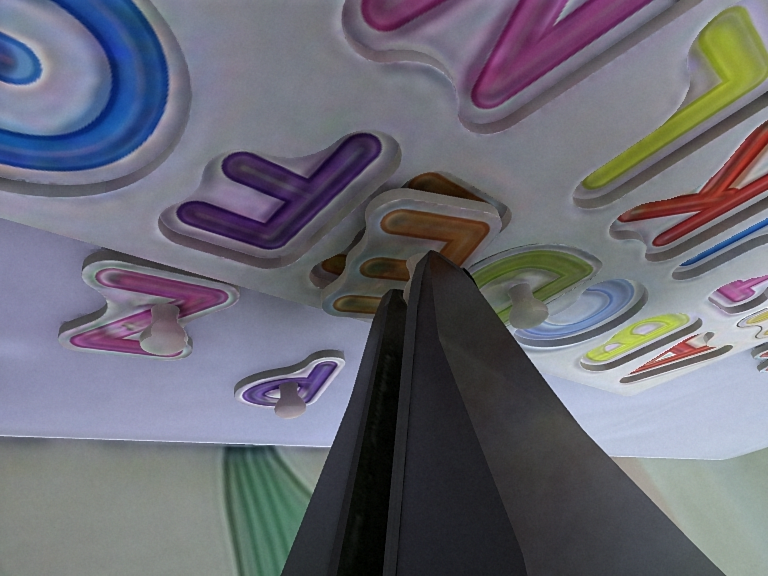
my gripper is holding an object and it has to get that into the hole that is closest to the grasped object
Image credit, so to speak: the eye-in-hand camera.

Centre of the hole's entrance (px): (408, 249)
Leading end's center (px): (403, 259)
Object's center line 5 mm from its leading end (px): (407, 277)
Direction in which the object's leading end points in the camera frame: [-0.17, -0.83, 0.53]
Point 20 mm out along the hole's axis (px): (426, 323)
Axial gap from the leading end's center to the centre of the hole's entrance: 2.3 mm
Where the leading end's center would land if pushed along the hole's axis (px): (401, 252)

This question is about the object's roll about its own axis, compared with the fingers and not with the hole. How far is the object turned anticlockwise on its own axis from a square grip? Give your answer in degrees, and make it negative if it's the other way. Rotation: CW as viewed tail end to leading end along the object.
+15.1

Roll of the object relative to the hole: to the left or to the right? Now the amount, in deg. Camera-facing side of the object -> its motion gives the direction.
Left, 17.9 degrees

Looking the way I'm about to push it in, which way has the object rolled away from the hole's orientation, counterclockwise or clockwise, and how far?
Counterclockwise, 17.9°.

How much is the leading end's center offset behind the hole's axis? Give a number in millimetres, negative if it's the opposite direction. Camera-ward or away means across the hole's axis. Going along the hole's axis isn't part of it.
+0.3

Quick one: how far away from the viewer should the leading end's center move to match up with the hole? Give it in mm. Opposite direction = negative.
-0.3

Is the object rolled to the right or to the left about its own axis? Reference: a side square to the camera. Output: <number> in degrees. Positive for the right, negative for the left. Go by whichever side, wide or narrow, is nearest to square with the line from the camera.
+32.4
